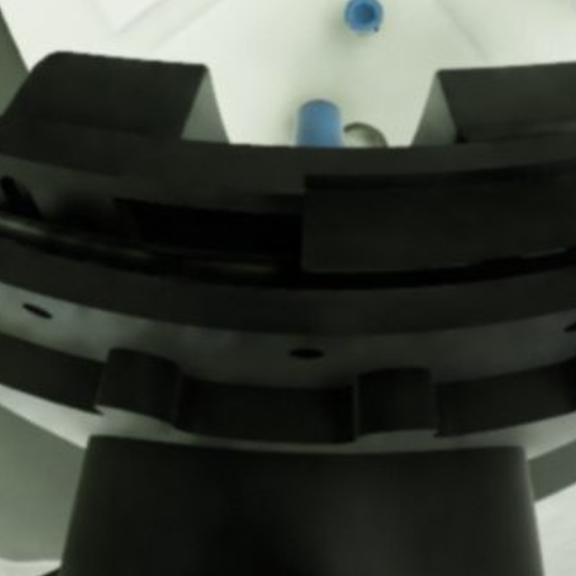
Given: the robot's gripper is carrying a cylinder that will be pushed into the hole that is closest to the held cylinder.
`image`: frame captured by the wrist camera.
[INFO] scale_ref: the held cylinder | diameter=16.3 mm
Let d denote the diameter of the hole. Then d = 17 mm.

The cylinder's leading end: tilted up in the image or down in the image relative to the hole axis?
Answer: up

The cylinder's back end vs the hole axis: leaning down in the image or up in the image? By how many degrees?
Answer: 28° down

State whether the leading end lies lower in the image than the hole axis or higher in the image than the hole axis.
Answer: higher

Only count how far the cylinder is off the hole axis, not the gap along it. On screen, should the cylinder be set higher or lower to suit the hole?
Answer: lower

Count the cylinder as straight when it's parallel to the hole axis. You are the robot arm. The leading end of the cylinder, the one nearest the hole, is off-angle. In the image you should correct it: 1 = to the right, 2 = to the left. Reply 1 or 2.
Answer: 1

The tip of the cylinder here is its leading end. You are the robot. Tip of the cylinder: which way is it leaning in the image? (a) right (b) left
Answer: b

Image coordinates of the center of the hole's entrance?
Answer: (358, 152)

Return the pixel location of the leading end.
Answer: (319, 118)

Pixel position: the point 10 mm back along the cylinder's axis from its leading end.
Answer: (318, 134)

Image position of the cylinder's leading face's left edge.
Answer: (295, 119)

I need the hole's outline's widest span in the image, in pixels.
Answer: 48

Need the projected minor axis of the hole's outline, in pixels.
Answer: 45

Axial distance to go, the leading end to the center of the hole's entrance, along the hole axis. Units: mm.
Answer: Unclear from nearly end-on: roughly 0 to 12 mm. A side view would help.

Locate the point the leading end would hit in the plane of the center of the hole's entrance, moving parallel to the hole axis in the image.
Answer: (321, 116)
